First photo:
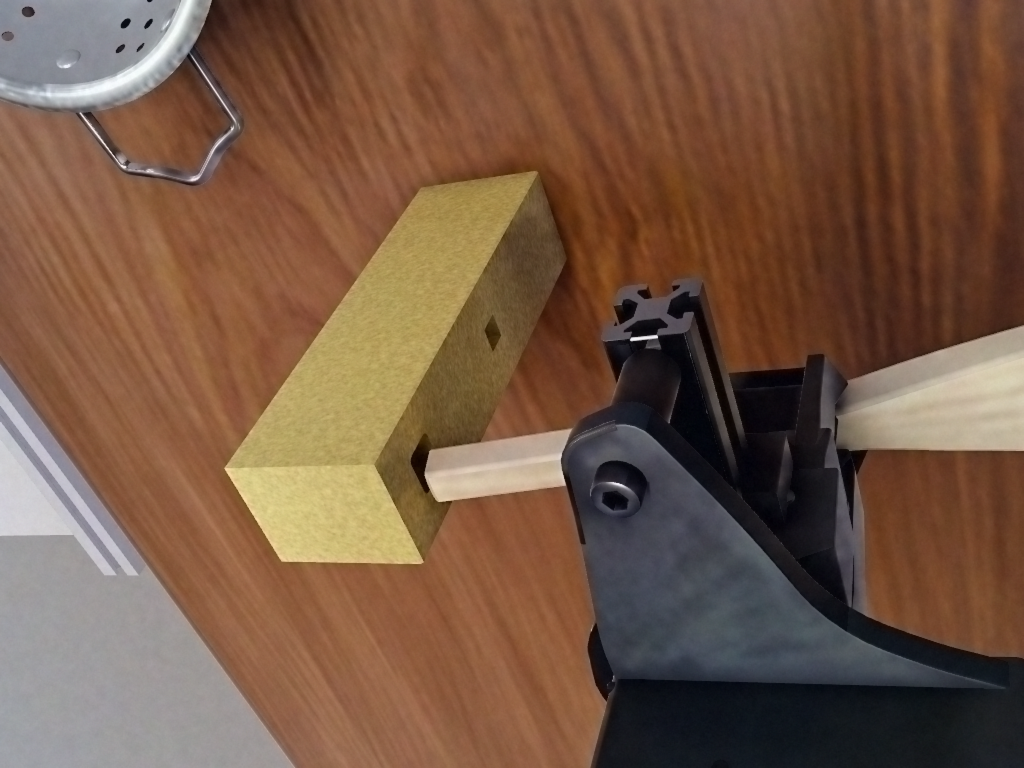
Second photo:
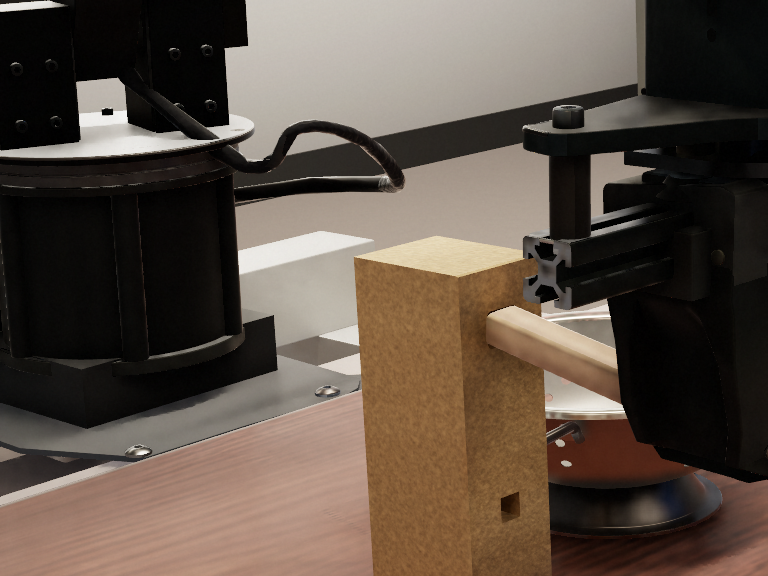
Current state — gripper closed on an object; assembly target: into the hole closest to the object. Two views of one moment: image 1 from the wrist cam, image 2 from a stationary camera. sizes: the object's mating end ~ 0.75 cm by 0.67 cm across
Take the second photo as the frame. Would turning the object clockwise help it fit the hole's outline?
Yes.
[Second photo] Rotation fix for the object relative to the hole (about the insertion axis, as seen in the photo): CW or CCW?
CW
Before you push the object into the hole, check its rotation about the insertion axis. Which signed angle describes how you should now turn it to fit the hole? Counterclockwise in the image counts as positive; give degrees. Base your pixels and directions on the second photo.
-5°
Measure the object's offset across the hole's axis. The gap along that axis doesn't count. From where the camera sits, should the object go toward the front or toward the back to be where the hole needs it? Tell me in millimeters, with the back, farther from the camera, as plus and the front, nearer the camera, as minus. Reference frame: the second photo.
+2.2 mm
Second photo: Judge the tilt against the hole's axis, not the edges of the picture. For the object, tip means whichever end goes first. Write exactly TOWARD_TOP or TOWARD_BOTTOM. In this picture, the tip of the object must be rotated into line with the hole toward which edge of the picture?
TOWARD_BOTTOM
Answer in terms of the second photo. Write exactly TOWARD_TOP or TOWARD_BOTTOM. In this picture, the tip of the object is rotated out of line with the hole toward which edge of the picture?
TOWARD_TOP
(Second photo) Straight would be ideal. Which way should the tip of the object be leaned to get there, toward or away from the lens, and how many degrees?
Away from the lens, 3°
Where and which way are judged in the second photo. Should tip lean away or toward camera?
away
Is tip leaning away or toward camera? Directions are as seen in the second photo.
toward
